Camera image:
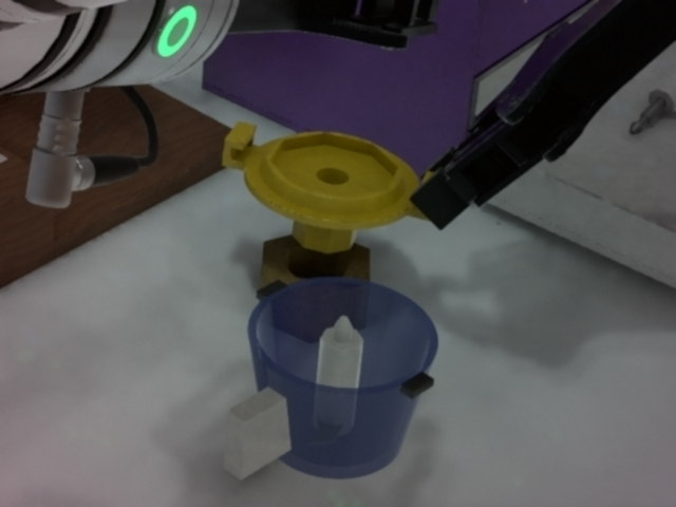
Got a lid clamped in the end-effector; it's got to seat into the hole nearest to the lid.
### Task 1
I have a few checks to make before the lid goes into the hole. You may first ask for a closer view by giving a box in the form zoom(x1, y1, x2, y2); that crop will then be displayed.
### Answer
zoom(250, 120, 450, 320)
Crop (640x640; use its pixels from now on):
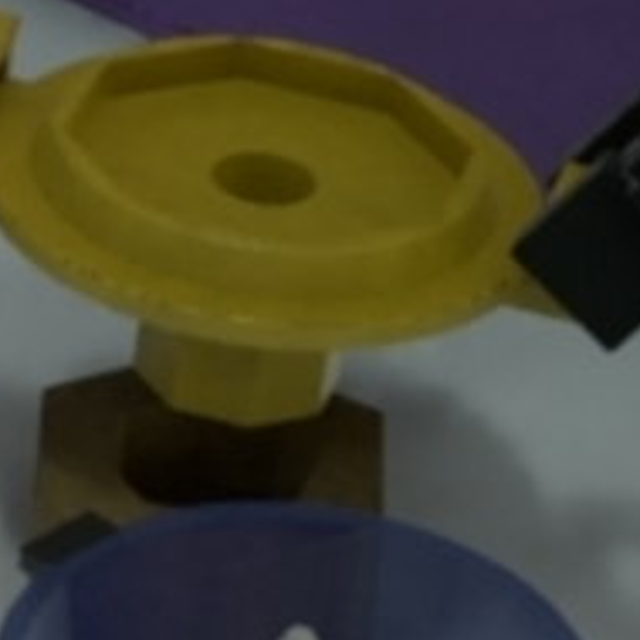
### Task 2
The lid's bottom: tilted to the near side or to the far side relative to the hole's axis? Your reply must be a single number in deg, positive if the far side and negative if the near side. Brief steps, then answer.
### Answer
Bottom at (235, 372)
30 mm back along its center line: (266, 161)
If it were straight, that would be at (254, 169)
The difference has a component of 9.0 px to the far side
At about 4.45 px/mm, that's 9.0 / 4.45 = 2.0 mm
Its tail end leans asin(2.0 / 30) = 4° that way, so its bottom points to the near side
Answer: -4
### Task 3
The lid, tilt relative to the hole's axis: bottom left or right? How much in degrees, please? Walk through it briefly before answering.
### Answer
Bottom at (235, 372)
30 mm back along its center line: (266, 161)
If it were straight, that would be at (254, 169)
The difference has a component of 11.5 px right
At about 8.25 px/mm, that's 11.5 / 8.25 = 1.4 mm
Its tail end leans asin(1.4 / 30) = 3° that way, so its bottom points left
Answer: 3 degrees left
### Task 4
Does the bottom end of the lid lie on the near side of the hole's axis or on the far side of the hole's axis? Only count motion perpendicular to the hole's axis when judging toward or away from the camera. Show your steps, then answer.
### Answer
Bottom at (235, 372), hole at (211, 454)
Gap along the axis ≈ 2.9 mm
Pushed straight in, it lands at (233, 392)
Its miss has a component of 64.0 px to the far side
Scale that way ≈ 4.65 px/mm
Offset = 64.0 / 4.65 = 13.8 mm
Answer: Far side
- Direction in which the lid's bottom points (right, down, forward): [-0.13, 0.85, 0.51]
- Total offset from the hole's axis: 13.9 mm
